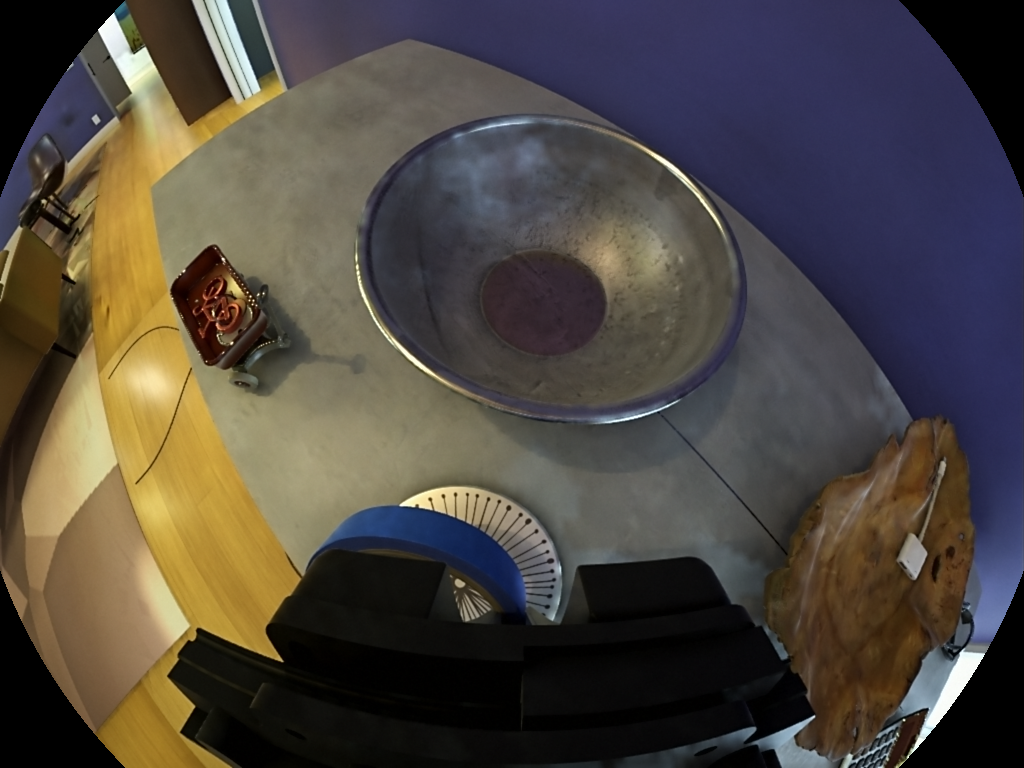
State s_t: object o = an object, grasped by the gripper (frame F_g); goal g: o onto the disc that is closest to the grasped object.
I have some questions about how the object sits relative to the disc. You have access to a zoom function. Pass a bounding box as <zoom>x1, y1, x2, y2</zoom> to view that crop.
<zoom>170, 268, 670, 768</zoom>
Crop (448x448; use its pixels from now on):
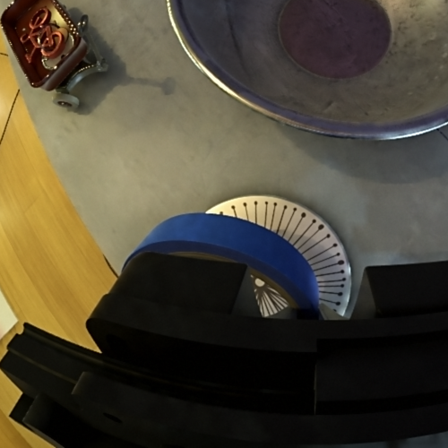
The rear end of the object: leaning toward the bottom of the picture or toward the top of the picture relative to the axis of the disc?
Down
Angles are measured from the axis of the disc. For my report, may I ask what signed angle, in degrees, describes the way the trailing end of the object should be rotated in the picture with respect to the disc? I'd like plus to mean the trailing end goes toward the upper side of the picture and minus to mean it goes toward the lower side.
+28°
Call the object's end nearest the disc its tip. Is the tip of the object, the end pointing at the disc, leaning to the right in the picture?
Yes
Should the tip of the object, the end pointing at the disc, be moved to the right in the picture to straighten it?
No
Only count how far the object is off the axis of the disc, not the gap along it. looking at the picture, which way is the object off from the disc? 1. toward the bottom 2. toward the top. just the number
1
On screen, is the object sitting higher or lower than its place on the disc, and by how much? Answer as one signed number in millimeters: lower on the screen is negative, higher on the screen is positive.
-2.4 mm
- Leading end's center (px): (223, 293)
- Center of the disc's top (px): (260, 282)
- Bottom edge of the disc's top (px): (261, 363)
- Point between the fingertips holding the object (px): (306, 309)
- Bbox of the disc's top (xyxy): [172, 194, 350, 361]
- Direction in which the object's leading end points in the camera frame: [0.02, -0.15, 0.99]
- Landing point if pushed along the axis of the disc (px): (232, 284)
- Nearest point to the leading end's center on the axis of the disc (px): (255, 291)
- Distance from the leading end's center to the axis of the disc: 16.2 mm
